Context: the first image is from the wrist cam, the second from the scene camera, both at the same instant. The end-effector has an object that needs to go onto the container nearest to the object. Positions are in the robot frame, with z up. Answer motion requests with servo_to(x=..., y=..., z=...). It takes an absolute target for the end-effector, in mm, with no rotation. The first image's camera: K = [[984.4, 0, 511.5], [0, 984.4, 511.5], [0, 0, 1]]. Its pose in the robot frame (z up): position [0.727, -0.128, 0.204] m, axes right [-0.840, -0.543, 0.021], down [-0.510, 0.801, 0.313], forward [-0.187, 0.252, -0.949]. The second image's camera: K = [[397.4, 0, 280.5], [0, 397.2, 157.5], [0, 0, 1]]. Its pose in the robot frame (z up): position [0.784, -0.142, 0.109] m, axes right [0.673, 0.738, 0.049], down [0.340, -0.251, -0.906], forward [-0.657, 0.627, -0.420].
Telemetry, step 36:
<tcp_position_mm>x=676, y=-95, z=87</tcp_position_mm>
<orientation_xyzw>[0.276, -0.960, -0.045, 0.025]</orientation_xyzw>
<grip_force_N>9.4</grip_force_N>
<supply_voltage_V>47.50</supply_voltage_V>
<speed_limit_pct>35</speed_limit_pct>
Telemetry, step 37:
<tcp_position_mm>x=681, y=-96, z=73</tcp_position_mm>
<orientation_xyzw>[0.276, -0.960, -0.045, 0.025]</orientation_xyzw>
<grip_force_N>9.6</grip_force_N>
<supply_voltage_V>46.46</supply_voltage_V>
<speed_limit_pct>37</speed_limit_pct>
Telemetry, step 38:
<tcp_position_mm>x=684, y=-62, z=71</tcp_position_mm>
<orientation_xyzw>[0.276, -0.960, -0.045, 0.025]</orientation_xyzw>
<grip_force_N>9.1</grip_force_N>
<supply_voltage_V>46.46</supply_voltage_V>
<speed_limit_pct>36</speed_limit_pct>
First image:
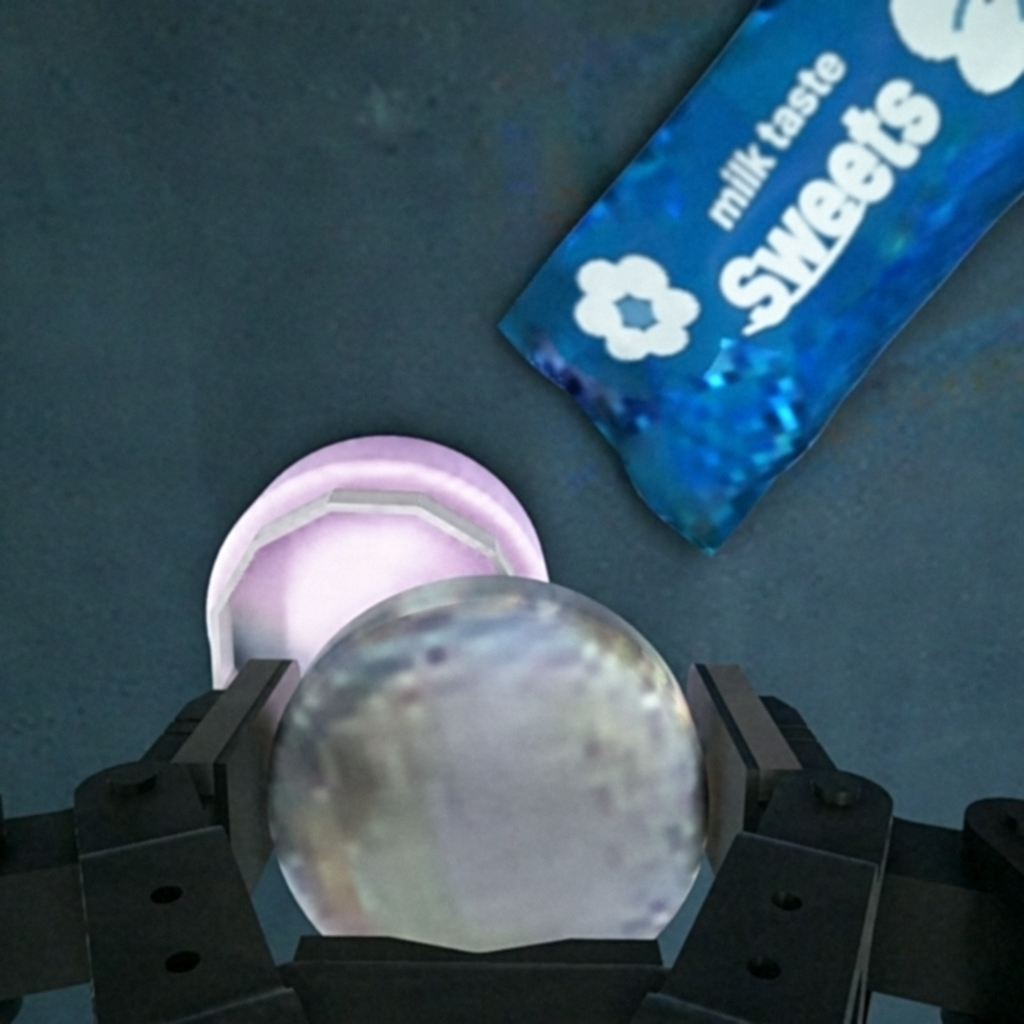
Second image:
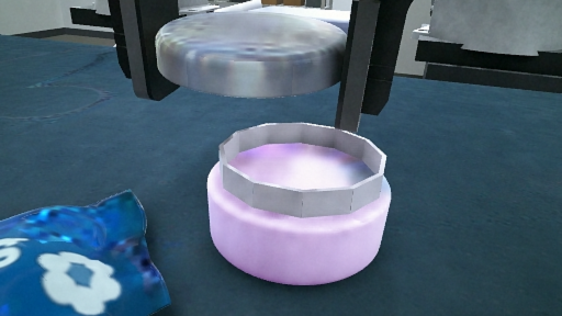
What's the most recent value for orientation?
[0.276, -0.960, -0.045, 0.025]
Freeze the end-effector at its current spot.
servo_to(x=684, y=-62, z=71)
